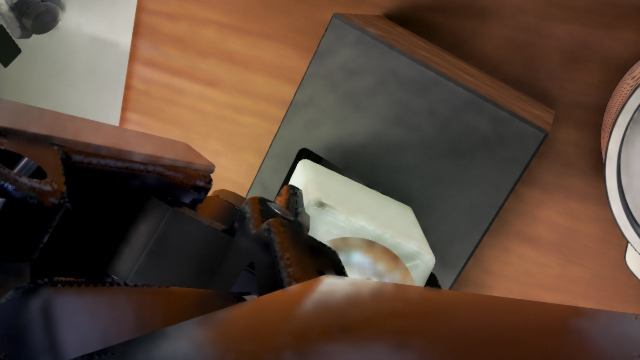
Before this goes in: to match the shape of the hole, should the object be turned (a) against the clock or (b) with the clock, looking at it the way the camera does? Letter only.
b
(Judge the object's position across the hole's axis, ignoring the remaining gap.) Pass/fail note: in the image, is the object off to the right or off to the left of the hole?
Off to the right
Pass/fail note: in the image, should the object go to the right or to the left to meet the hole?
To the left
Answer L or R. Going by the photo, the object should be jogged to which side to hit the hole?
L
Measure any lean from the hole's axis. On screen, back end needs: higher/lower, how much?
Lower, 6°
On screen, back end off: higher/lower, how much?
Higher, 6°
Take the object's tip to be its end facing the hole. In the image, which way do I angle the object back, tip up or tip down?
Tip up
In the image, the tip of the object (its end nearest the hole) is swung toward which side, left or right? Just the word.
left
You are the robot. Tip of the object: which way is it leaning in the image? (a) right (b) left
b
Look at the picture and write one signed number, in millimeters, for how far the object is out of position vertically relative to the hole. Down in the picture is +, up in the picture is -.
-0.7 mm
